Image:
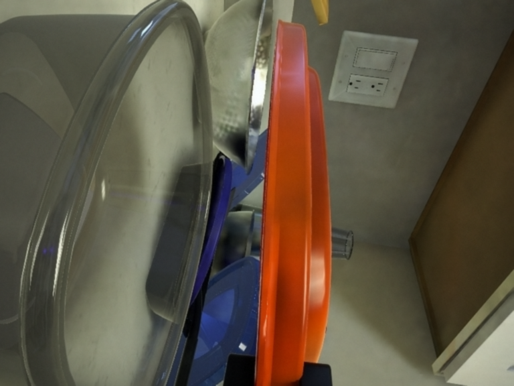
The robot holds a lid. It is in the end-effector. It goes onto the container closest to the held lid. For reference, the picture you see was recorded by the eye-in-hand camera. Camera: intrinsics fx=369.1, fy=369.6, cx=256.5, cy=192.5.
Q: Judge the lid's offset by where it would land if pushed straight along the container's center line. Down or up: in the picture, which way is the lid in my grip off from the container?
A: up

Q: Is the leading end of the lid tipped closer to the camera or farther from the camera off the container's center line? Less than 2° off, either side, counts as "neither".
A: neither

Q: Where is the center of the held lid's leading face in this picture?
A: [261, 235]

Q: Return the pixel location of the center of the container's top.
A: [174, 225]

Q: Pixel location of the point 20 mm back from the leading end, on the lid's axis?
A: [304, 237]

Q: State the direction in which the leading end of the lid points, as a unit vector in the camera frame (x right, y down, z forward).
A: [-1.00, -0.06, 0.02]

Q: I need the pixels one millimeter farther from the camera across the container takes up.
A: 0.5

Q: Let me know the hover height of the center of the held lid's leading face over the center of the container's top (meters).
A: 0.0405 m

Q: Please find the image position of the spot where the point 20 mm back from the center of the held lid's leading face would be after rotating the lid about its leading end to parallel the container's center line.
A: [304, 241]

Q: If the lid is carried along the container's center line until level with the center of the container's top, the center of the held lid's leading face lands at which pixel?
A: [175, 222]
